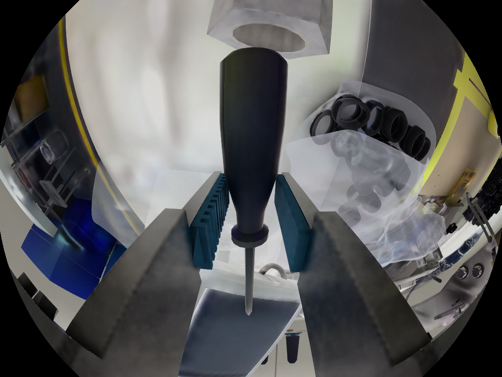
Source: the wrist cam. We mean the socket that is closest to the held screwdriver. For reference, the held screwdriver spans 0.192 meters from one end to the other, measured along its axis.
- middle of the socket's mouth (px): (269,39)
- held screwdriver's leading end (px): (255,54)
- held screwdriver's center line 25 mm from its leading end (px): (254,110)
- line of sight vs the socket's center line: 66°
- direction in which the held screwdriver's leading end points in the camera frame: [0.02, -0.91, -0.41]
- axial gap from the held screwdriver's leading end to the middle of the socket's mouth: 11.1 mm
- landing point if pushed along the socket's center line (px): (259,32)
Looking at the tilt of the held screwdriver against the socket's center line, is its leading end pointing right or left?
left
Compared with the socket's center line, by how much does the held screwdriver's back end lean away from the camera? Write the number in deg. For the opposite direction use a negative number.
-1
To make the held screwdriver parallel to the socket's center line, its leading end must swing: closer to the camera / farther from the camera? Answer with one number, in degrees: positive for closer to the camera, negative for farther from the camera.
1
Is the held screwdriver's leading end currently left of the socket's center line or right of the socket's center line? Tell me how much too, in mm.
5.0 mm left
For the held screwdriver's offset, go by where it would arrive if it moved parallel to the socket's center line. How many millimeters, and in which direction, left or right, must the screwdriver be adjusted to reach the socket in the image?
5.0 mm, right
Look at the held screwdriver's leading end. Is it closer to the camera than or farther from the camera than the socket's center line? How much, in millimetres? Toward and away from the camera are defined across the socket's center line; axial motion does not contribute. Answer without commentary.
6.0 mm closer
